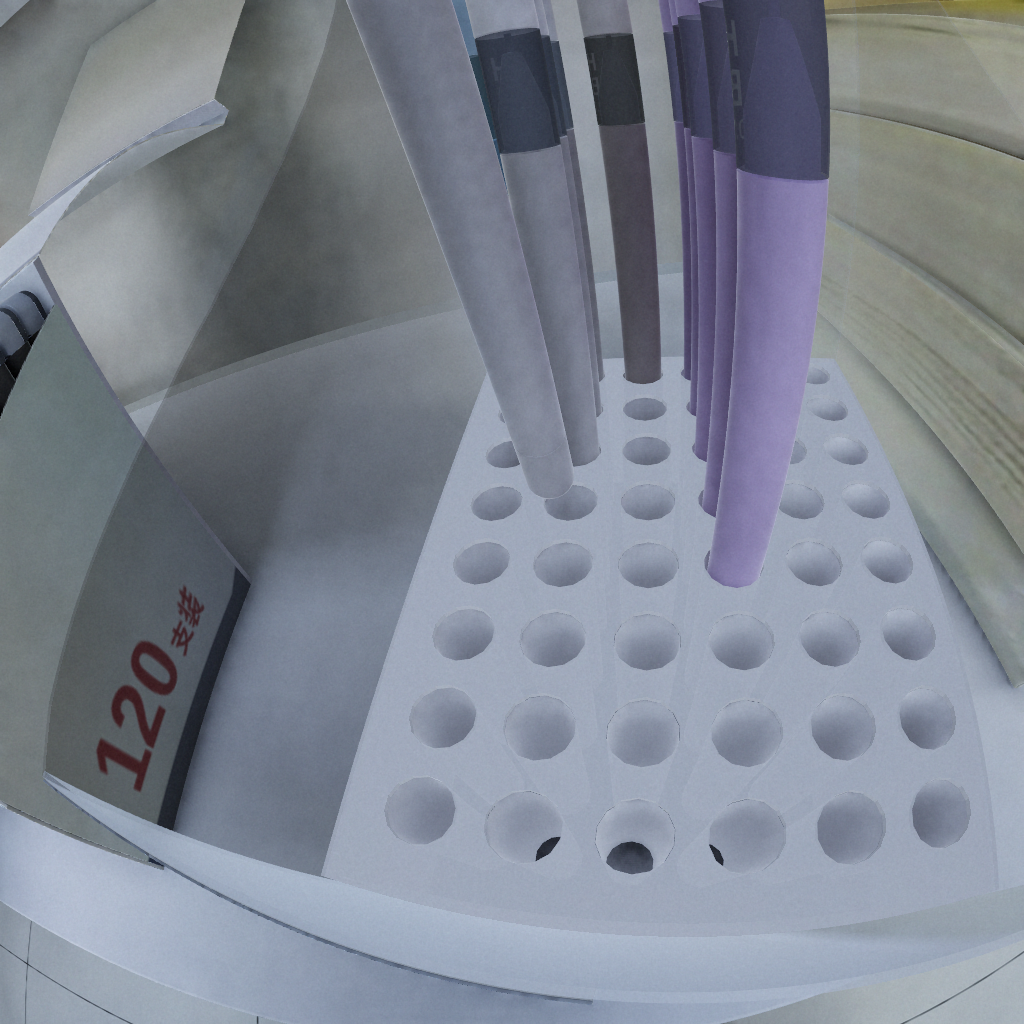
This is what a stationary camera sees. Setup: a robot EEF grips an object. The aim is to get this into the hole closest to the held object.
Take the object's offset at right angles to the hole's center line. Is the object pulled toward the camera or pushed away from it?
pushed

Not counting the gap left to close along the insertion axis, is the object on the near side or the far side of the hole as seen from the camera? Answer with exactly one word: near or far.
far

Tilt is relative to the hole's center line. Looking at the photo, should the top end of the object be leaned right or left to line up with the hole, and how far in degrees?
Right, 3°

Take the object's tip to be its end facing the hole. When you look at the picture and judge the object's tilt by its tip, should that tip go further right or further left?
The tip should go further left.

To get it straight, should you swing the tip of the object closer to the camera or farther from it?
closer

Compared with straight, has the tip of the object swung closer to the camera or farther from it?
farther

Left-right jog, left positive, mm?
-3 mm

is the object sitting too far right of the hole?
no
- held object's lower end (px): [551, 481]
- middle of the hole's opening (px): [570, 500]
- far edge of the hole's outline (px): [567, 481]
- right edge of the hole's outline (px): [597, 495]
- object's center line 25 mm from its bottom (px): [523, 384]
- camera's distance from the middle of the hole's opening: 9.3 cm
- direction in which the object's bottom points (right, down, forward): [0.22, 0.51, 0.83]
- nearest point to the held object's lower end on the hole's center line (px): [569, 492]
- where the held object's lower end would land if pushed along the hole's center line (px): [553, 489]
